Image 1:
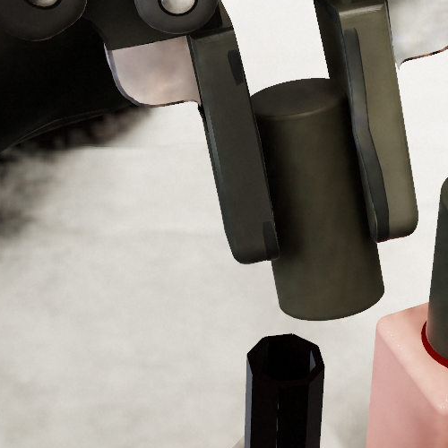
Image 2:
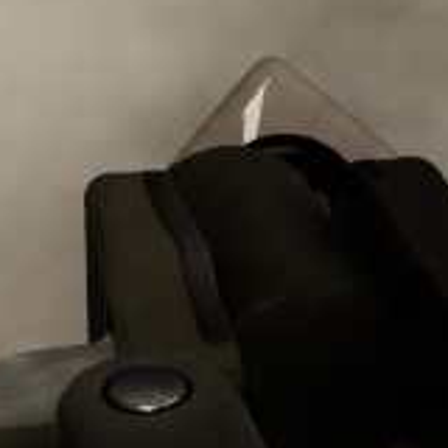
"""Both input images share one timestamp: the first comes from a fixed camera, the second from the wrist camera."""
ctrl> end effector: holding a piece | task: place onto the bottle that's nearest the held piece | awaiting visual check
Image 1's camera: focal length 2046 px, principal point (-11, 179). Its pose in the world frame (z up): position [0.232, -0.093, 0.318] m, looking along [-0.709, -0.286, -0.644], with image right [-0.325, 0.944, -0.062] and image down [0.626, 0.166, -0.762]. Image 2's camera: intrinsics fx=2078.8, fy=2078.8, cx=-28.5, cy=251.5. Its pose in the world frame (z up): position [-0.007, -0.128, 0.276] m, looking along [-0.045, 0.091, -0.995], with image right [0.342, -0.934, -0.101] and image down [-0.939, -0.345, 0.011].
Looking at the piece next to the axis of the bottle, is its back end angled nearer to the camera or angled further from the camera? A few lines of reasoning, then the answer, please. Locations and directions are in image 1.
If it were straight, the piece would be seen about 47° from end-on
It's seen about 65° from end-on
Its back end leans 65 - 47 = 18° further from the camera, so its leading end points nearer to the camera
Final answer: further
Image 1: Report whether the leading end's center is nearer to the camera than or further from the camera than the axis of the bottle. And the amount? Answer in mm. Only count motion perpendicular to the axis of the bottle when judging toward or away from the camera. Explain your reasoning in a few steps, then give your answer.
Leading end at (331, 298), bottle at (285, 360)
Gap along the axis ≈ 11.7 mm
Pushed straight on, it lands at (328, 350)
Its miss has a component of 13.1 px further from the camera
Scale that way ≈ 4.36 px/mm
Offset = 13.1 / 4.36 = 3.0 mm
Final answer: further, 3.0 mm
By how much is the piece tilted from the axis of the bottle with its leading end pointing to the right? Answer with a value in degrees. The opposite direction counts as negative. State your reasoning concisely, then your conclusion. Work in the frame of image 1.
Leading end at (331, 298)
30 mm back along its center line: (300, 124)
If it were straight, that would be at (341, 153)
The difference has a component of 42.0 px to the left
At about 6.64 px/mm, that's 42.0 / 6.64 = 6.3 mm
Its back end leans asin(6.3 / 30) = 12° that way, so its leading end points to the right
Final answer: 12
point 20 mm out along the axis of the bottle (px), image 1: (289, 270)
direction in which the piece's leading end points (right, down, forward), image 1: [0.22, 0.92, 0.34]
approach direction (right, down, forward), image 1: [0.06, 0.76, 0.64]
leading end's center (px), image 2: (226, 234)
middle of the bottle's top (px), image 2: (301, 215)
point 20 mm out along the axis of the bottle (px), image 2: (314, 213)
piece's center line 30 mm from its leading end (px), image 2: (295, 369)
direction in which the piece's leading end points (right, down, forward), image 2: [-0.06, -0.35, 0.94]
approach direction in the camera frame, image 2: [0.10, -0.01, 0.99]
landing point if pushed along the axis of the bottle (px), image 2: (224, 234)
